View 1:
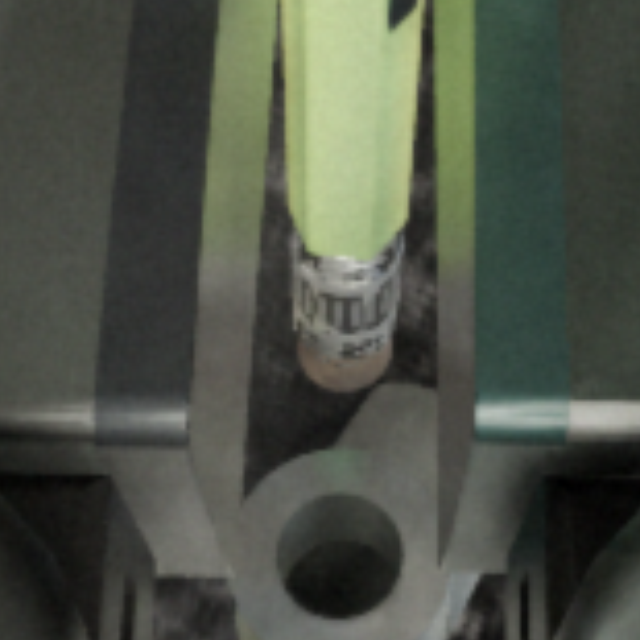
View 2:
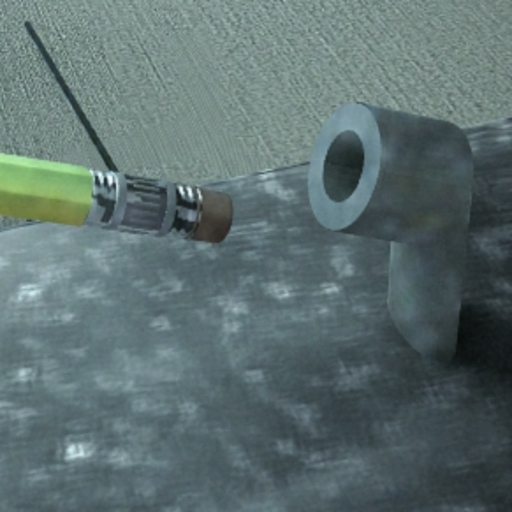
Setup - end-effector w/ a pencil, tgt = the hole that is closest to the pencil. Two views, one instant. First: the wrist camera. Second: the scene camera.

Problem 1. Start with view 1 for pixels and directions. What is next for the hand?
Move the pencil 0.9 mm to the left and 9.4 mm nearer to the camera. Then slide it straight in.

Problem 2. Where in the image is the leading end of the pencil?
(344, 351)

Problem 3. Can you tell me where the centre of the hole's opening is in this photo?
(339, 554)

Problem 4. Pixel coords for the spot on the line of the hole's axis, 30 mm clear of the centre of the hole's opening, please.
(332, 388)

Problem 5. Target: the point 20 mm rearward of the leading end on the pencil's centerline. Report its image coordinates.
(347, 206)

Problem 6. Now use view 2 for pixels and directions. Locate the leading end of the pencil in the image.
(222, 217)

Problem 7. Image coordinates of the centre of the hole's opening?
(342, 166)

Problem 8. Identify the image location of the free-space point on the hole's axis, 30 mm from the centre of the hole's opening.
(137, 126)

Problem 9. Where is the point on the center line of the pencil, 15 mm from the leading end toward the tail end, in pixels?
(115, 201)

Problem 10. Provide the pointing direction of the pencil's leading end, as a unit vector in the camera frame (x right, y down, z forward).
[0.93, 0.13, 0.35]

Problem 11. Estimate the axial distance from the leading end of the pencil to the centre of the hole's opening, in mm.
15.5

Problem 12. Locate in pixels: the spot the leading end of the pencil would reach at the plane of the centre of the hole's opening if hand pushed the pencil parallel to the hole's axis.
(325, 234)

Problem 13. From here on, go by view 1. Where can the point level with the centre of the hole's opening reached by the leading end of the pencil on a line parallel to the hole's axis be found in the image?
(346, 437)

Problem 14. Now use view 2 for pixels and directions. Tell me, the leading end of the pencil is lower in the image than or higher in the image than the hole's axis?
lower
